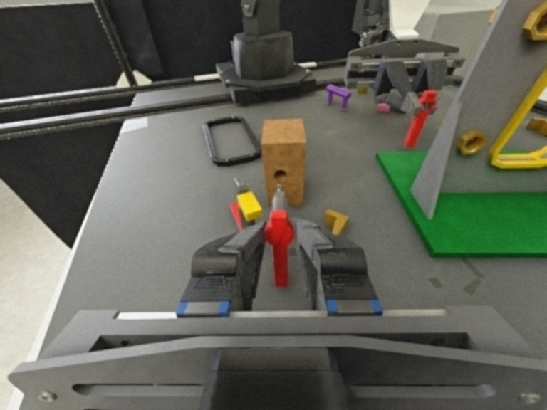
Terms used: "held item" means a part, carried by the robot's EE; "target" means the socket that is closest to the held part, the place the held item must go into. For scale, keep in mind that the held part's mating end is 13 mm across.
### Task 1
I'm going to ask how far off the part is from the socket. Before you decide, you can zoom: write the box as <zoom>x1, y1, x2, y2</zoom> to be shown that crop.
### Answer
<zoom>250, 150, 350, 250</zoom>
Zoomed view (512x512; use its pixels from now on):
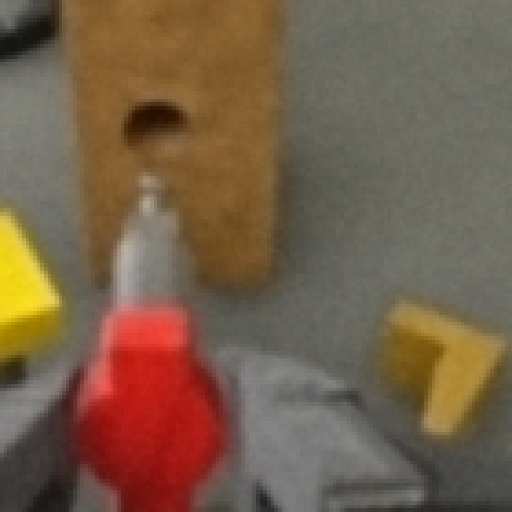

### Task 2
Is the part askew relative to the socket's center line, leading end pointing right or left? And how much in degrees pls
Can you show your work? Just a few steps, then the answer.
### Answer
Leading end at (154, 193)
50 mm back along its center line: (152, 342)
If it were straight, that would be at (153, 394)
The difference has a component of 1.4 px left
At about 6.46 px/mm, that's 1.4 / 6.46 = 0.2 mm
Its tail end leans asin(0.2 / 50) = 0° that way
Final answer: 0°

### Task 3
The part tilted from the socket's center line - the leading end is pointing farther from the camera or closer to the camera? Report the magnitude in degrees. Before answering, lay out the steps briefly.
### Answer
If it were straight, the part would be seen about 39° from end-on
It's seen about 27° from end-on
Its tail end leans 39 - 27 = 12° closer to the camera, so its leading end points farther from the camera
Final answer: 12° farther
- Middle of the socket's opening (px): (156, 130)
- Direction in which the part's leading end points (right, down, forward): [0.03, -0.52, 0.85]
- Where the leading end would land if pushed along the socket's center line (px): (154, 138)
